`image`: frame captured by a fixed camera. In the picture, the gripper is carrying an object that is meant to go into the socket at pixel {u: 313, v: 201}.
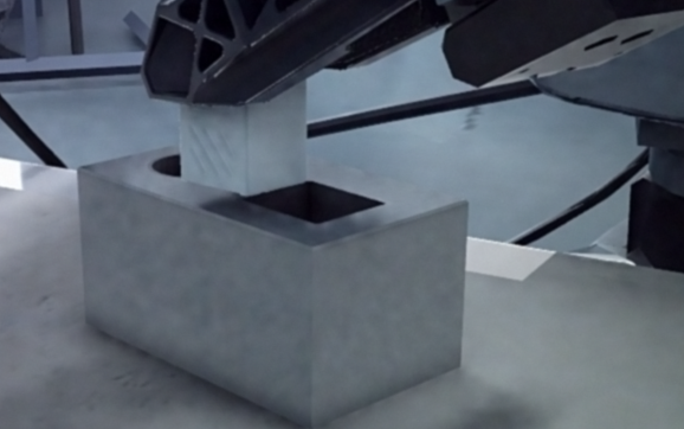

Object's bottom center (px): x=243, y=182
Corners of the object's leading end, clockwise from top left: x=179, y=181, x=241, y=168, x=308, y=182, x=246, y=197
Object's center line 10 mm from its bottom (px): x=242, y=131
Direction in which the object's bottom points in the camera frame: [0.02, 0.95, 0.31]
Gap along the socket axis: 4.2 mm
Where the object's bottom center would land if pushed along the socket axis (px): x=244, y=202
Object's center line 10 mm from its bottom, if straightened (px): x=243, y=132
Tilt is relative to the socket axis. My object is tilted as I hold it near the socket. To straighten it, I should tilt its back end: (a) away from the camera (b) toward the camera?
b
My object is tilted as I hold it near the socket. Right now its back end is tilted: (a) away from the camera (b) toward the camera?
a
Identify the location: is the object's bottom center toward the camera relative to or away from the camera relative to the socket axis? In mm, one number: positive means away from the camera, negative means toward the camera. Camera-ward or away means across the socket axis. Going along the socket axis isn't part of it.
-0.7
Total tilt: 4°
